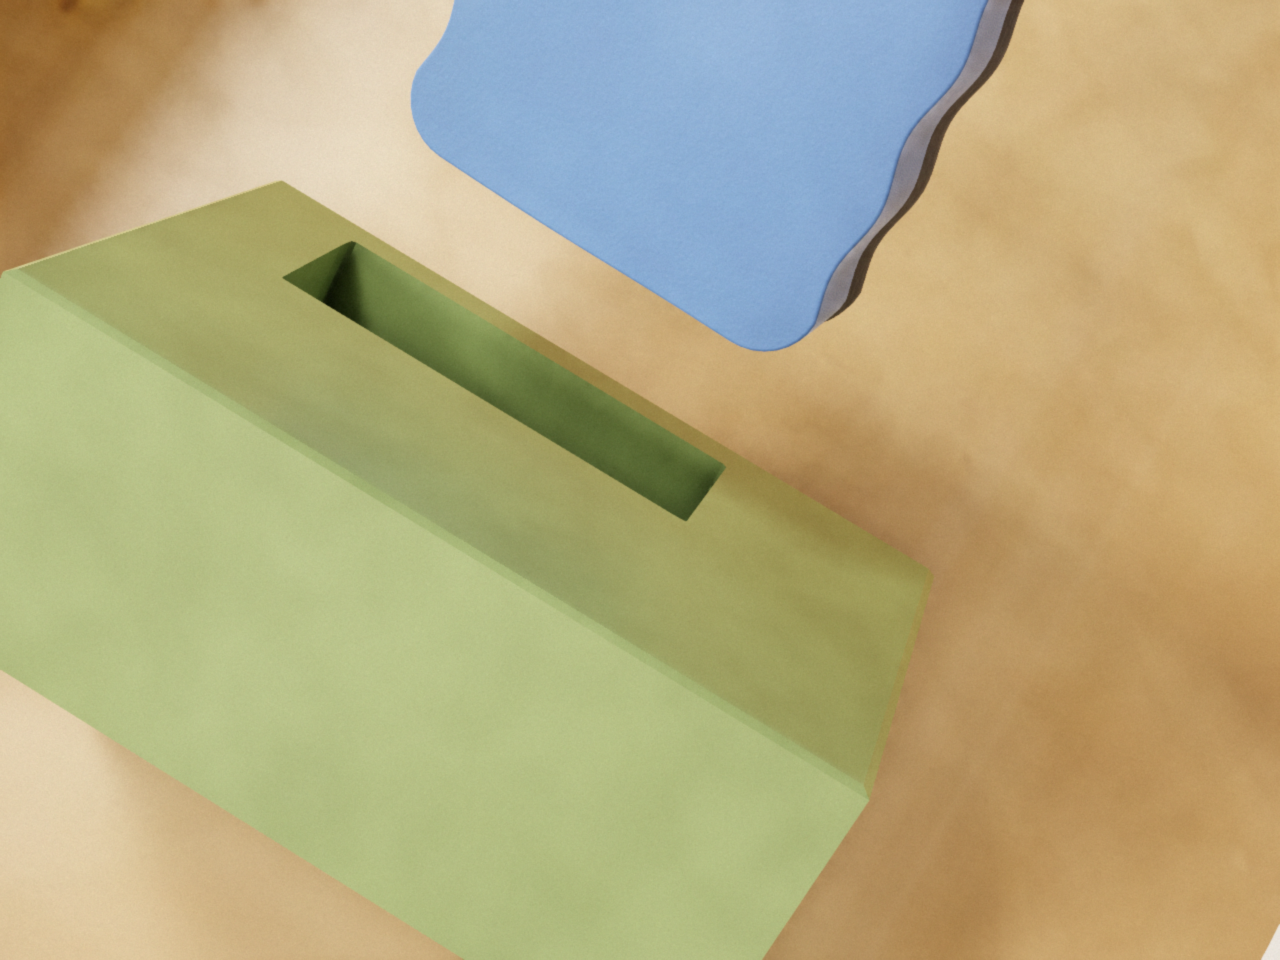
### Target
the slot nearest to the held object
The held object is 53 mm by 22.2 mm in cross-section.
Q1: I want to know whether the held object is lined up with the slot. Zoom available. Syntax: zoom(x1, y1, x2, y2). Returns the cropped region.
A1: zoom(130, 0, 890, 760)
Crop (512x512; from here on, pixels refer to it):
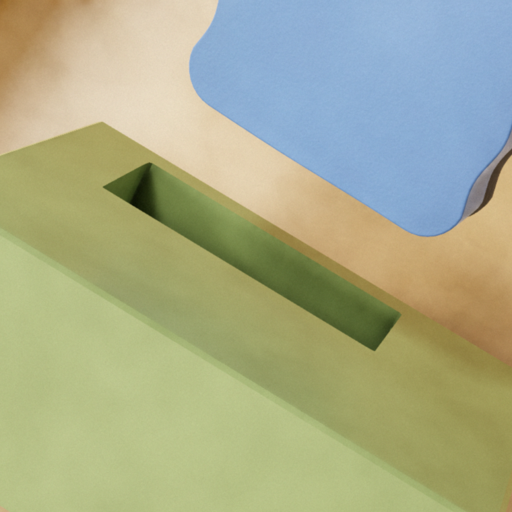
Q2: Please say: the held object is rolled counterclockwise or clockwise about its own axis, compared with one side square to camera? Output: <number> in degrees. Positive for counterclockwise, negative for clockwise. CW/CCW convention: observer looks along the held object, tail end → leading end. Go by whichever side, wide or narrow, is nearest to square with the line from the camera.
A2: -14
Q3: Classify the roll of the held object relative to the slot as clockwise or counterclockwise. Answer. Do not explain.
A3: Clockwise
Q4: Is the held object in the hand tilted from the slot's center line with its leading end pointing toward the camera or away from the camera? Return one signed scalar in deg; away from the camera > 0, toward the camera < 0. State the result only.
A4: +2
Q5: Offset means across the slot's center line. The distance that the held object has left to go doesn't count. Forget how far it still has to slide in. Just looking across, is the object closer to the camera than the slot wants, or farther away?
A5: closer
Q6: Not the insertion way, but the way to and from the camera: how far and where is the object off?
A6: 1.9 mm too close to the camera
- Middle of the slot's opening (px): (256, 251)
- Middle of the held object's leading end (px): (325, 159)
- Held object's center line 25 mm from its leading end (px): (396, 27)
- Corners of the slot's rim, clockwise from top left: (98, 184), (150, 161), (402, 313), (375, 352)
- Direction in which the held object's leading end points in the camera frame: [-0.46, 0.80, 0.39]
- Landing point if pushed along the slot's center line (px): (269, 263)
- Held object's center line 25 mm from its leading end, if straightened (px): (396, 26)
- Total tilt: 2 degrees
